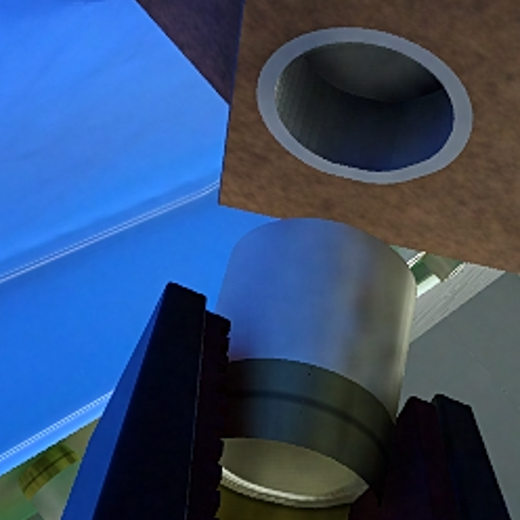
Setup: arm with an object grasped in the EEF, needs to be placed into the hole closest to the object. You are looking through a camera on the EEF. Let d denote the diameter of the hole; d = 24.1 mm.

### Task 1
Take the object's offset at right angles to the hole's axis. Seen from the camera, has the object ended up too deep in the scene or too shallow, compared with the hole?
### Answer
Too deep
